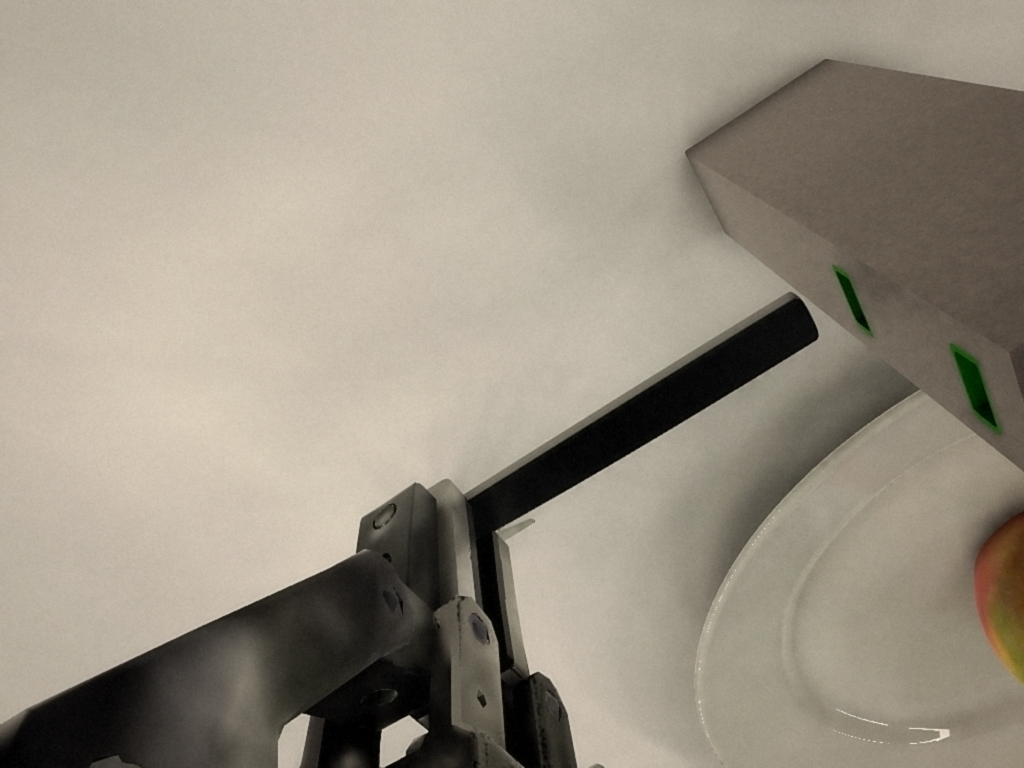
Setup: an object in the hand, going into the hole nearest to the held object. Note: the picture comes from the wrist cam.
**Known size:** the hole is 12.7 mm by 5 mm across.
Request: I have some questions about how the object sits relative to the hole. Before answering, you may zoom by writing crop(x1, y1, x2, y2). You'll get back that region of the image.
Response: crop(550, 170, 930, 550)
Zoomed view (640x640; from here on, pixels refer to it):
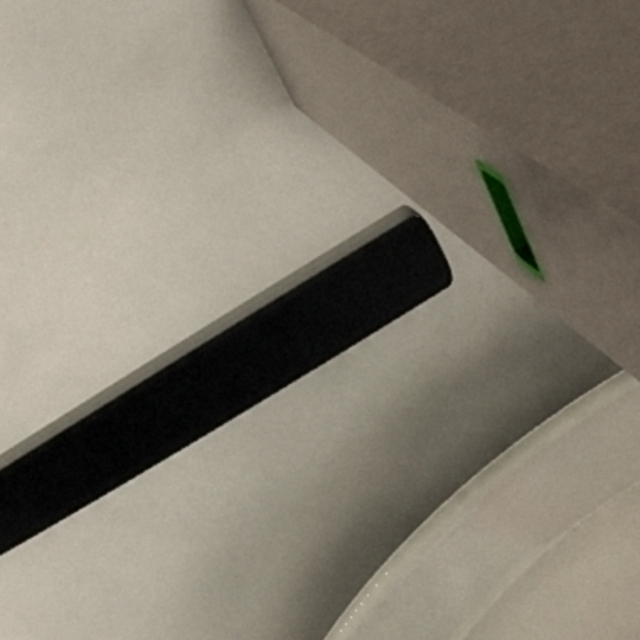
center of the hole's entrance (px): [510, 220]
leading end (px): [434, 241]
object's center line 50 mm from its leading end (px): [56, 465]
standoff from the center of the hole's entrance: 7.4 mm
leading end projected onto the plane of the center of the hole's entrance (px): [494, 205]
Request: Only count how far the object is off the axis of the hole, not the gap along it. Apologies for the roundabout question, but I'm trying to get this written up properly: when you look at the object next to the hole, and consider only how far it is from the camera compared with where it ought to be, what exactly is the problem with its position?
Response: It's too far from the camera
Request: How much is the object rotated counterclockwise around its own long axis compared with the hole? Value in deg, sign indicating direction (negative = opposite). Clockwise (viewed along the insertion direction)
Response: 1
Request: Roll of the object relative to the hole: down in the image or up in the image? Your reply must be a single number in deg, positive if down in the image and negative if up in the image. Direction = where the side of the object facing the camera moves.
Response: -1
